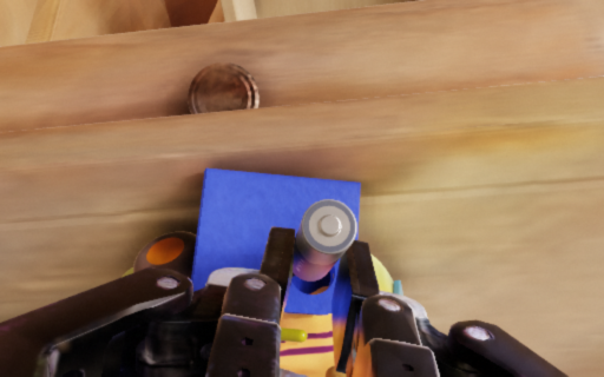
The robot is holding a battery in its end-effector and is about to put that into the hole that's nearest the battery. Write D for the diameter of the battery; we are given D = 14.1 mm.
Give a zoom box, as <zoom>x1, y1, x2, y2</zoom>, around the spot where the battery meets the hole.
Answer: <zoom>240, 210, 360, 330</zoom>
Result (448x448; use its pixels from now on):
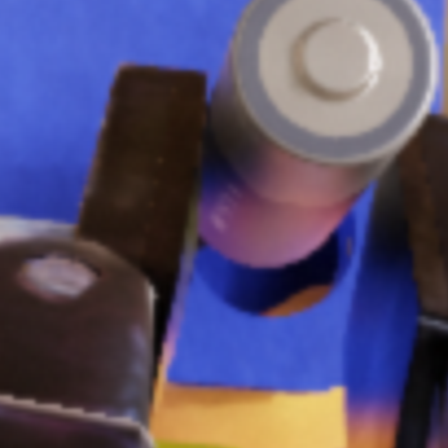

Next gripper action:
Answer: Shift the battery 2.2 mm to the right and 1.5 mm toward the bottom of the picture. Then guide it straight in.
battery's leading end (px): (263, 187)
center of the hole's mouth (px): (271, 230)
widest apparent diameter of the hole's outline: 172 px
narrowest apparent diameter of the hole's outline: 167 px
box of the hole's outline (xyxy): [186, 147, 355, 316]
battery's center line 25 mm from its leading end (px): (294, 131)
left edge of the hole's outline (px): (186, 229)
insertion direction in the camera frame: [-0.08, 0.28, 0.96]
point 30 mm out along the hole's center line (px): (307, 176)
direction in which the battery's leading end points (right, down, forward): [-0.08, 0.29, 0.95]
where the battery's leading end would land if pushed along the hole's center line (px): (247, 214)
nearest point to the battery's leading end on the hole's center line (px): (288, 205)
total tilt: 0°
